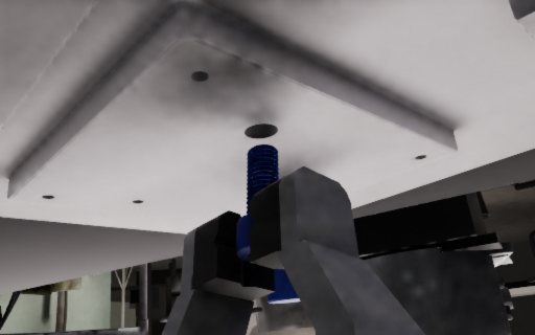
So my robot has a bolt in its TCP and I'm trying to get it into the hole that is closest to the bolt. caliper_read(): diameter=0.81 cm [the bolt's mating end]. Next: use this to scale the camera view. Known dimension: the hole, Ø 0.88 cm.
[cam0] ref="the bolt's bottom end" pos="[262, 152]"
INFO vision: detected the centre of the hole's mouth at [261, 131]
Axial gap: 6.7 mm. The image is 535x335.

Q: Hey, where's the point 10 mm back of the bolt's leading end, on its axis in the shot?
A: [263, 185]

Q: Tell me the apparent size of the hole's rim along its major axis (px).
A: 33 px

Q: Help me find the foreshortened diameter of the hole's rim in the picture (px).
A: 14 px

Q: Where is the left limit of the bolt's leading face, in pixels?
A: [247, 152]

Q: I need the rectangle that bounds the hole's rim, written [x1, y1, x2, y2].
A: [244, 124, 277, 138]

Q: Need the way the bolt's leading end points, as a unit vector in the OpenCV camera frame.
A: [-0.01, -0.85, 0.52]

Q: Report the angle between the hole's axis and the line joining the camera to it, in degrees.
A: 65°

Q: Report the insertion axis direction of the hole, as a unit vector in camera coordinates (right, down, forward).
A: [-0.10, -0.93, 0.35]

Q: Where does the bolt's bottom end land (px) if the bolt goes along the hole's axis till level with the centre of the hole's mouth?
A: [260, 129]

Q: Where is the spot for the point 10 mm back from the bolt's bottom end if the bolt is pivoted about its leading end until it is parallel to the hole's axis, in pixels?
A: [266, 188]

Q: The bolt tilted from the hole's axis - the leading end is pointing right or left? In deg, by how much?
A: Right, 4°

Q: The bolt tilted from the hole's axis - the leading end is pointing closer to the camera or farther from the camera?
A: Farther

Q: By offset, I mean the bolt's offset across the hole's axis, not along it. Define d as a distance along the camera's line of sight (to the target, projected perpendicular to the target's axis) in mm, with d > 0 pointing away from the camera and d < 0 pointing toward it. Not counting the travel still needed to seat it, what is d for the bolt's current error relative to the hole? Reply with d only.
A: -1.8

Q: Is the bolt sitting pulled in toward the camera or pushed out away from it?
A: Pulled in toward the camera, 1.8 mm.

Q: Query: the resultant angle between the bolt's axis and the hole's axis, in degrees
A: 12°
